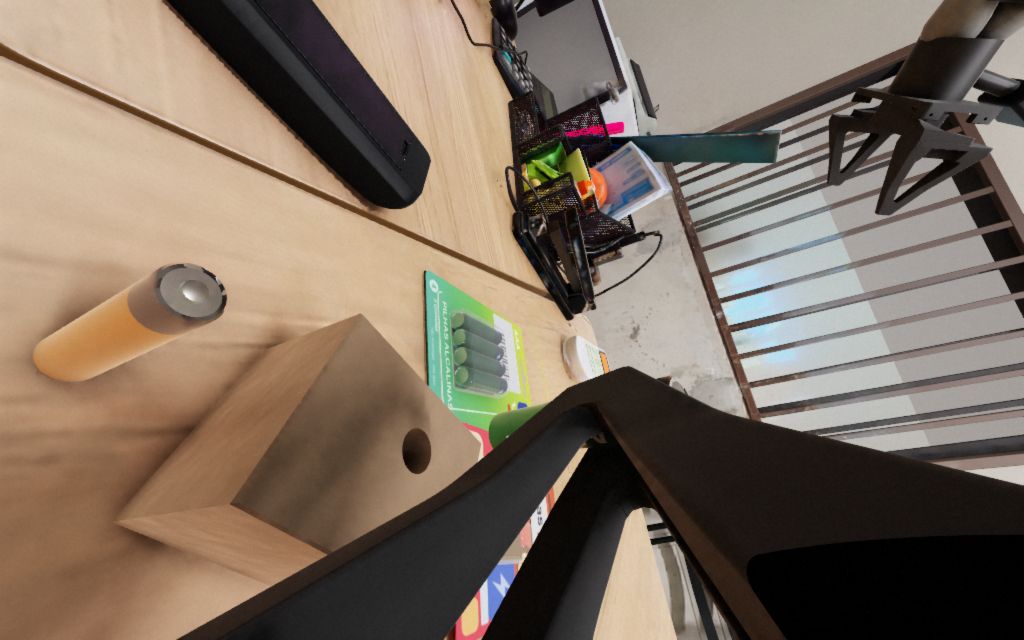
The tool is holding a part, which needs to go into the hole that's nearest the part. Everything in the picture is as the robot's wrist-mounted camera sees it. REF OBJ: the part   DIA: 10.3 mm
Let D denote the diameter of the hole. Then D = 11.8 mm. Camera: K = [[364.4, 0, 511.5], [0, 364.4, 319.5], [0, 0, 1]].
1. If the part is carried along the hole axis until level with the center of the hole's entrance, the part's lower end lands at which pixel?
(417, 450)
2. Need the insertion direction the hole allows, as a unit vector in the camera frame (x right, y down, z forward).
[-0.89, 0.27, 0.37]
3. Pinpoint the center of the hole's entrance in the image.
(417, 450)
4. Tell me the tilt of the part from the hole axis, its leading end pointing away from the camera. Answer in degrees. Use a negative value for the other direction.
18
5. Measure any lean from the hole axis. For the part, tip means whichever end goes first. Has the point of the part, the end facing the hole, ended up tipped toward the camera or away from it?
Away from it
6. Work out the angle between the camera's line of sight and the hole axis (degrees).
50°
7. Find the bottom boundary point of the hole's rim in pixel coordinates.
(419, 473)
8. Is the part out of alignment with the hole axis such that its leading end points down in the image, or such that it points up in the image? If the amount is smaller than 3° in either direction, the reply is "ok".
ok
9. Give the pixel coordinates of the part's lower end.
(502, 434)
